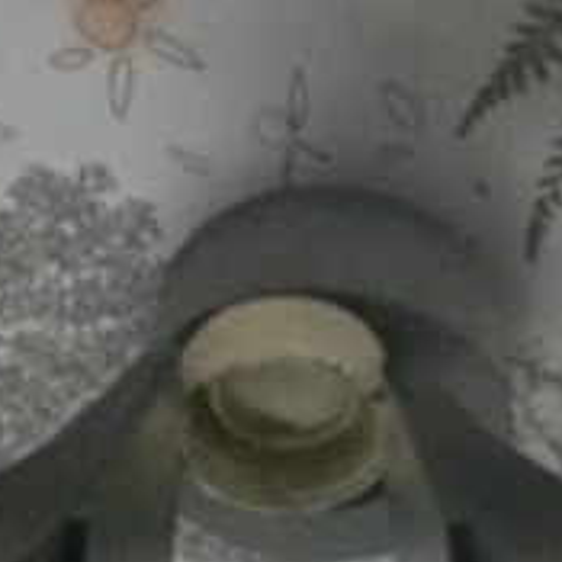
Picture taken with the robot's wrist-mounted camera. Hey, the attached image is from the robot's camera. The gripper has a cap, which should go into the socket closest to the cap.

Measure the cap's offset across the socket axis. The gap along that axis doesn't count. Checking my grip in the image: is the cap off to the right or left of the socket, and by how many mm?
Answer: Left, 6.0 mm
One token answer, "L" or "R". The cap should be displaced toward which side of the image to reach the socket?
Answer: R
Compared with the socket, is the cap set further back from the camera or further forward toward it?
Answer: Further forward
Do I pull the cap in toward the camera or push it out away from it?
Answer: Push it out away from the camera, 19.0 mm.
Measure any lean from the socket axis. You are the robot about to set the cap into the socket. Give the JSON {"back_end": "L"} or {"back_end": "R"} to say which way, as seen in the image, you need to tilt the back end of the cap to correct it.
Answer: {"back_end": "L"}
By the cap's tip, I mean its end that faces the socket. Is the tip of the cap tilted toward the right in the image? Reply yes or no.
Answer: no
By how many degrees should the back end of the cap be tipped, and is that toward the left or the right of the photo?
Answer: 3°, toward the left.
